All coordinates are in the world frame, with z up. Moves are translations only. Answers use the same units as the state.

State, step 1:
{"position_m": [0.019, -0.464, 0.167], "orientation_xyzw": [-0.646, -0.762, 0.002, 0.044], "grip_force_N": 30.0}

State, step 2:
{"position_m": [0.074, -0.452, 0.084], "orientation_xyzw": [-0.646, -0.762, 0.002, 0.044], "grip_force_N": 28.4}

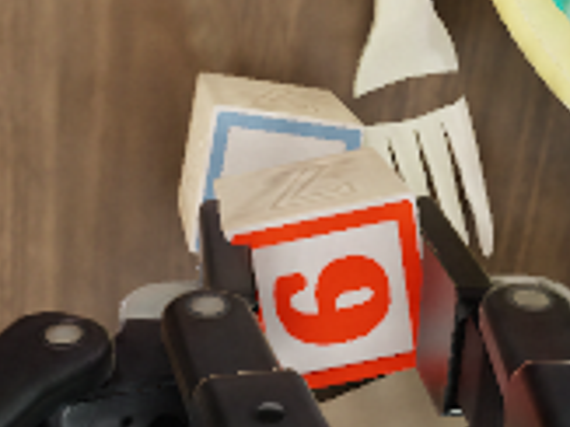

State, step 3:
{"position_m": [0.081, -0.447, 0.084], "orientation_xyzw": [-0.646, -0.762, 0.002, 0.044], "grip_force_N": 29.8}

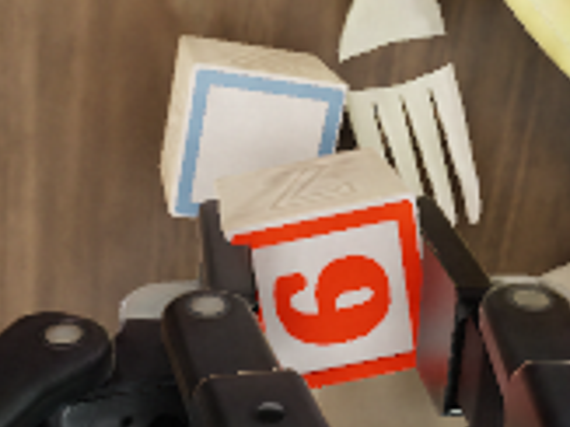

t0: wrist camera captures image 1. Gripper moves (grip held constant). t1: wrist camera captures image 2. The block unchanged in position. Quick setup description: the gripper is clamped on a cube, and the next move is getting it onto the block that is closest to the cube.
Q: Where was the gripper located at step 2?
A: [0.074, -0.452, 0.084]

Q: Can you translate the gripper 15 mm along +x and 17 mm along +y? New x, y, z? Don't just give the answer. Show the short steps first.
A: Now at [0.081, -0.447, 0.084]
Move by [0.015, 0.017, 0.000]
x: 0.081 + 0.015 = 0.096
y: -0.447 + 0.017 = -0.430
z: 0.084 + 0.000 = 0.084
So: [0.096, -0.430, 0.084]
